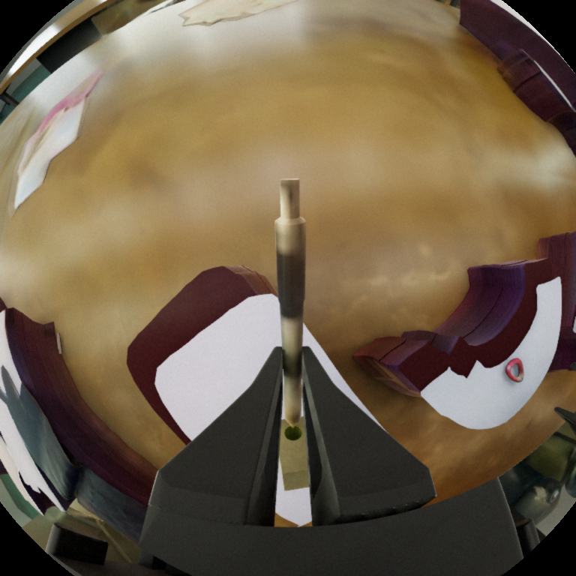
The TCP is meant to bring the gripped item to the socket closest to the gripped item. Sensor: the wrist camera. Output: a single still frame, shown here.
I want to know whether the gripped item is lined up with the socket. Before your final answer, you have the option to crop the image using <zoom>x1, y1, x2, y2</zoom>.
<zoom>250, 380, 350, 480</zoom>
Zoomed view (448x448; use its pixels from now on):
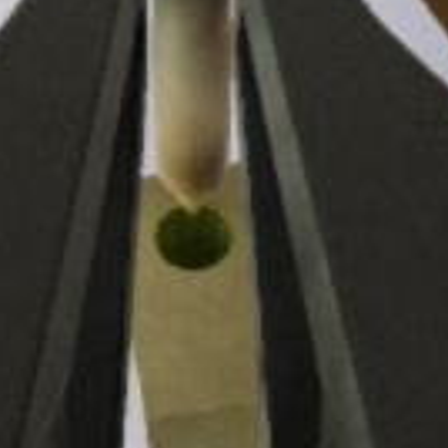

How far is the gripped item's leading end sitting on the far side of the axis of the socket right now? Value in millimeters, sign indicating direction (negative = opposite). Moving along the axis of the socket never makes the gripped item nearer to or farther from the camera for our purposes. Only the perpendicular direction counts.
3.9

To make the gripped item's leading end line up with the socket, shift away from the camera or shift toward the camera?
toward

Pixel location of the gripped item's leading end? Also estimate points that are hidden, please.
(192, 211)

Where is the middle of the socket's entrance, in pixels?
(193, 237)

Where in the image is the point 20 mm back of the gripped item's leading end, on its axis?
(192, 140)

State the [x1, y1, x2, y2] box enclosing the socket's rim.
[154, 204, 233, 270]

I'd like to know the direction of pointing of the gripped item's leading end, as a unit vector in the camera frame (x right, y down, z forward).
[0.02, 0.87, 0.49]

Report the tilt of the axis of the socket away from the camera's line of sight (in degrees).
28 degrees

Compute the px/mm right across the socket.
7.2

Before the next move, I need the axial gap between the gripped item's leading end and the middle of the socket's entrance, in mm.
0.7 mm

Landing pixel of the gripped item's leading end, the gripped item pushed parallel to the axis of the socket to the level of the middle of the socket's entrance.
(192, 213)

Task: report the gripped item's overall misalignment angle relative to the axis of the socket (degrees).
1 degree
